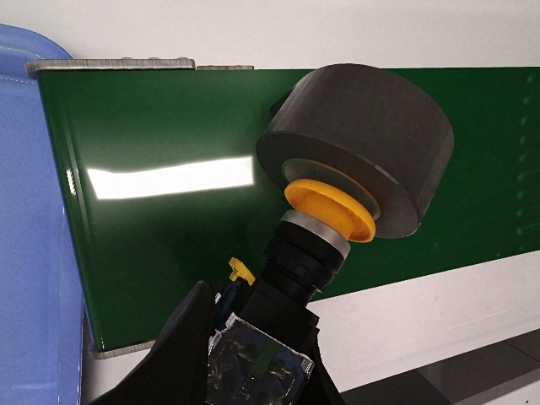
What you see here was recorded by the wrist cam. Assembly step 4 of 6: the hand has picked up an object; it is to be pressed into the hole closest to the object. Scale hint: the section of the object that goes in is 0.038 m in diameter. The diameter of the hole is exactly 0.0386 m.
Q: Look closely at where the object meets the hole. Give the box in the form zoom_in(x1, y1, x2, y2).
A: zoom_in(150, 85, 470, 405)
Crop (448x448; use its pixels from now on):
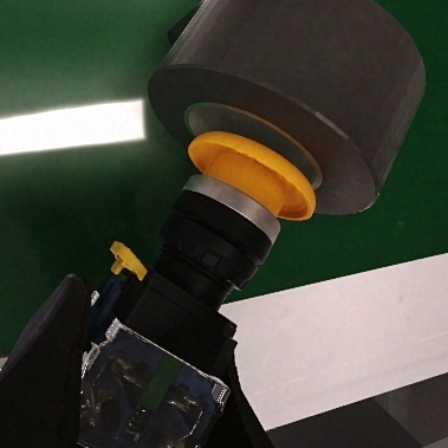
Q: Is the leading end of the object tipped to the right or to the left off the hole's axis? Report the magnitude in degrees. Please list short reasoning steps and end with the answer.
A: Leading end at x=254, y=166
50 mm back along its center line: x=161, y=329
If it were straight, that would be at x=162, y=329
The difference has a component of 1.1 px to the left
At about 4.11 px/mm, that's 1.1 / 4.11 = 0.3 mm
Its back end leans asin(0.3 / 50) = 0° that way
=> 0°
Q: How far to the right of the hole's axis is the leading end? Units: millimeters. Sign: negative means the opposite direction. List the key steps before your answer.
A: Leading end at x=254, y=166, hole at x=247, y=150
Gap along the axis ≈ 2.1 mm
Pushed straight in, it lands at x=258, y=160
Its miss has a component of 13.7 px to the right
Scale that way ≈ 3.59 px/mm
Offset = 13.7 / 3.59 = 3.8 mm
=> 3.8
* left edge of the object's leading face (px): x=201, y=136
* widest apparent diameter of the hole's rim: 142 px
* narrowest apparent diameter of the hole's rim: 54 px
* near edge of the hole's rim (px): x=262, y=122
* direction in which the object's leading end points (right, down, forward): [0.53, -0.81, 0.27]
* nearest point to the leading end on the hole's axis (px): x=244, y=156
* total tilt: 1°
